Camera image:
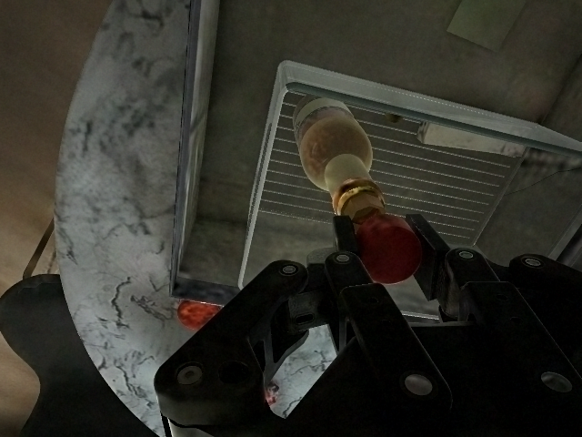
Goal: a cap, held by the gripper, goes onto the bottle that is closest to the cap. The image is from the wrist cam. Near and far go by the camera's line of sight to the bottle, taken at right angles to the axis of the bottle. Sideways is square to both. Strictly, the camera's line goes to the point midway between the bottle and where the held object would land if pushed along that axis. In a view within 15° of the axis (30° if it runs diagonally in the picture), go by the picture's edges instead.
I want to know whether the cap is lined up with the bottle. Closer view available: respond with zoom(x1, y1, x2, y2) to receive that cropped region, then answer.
zoom(330, 150, 470, 290)
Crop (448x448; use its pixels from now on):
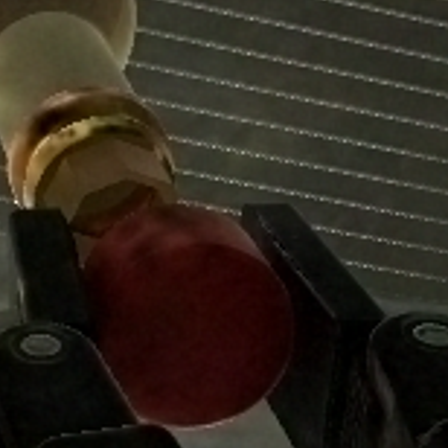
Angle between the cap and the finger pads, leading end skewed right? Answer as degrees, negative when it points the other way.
-1
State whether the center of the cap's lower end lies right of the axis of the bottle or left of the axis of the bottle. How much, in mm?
right, 2.2 mm
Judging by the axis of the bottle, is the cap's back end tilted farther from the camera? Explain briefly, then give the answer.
If it were straight, the cap would be seen about 38° from end-on
It's seen about 28° from end-on
Its back end leans 38 - 28 = 10° closer to the camera, so its leading end points farther from the camera
=> no
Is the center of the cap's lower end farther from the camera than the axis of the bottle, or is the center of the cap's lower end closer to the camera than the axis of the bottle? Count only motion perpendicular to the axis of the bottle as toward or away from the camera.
closer
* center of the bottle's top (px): (120, 227)
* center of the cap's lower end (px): (170, 292)
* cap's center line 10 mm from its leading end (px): (189, 327)
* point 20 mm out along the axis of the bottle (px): (157, 304)
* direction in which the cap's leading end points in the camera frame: [0.00, -0.36, 0.93]
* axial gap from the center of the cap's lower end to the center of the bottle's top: 24.1 mm
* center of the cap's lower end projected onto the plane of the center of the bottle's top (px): (124, 200)
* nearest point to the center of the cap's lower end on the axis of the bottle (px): (165, 322)
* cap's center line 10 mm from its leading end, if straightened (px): (193, 338)
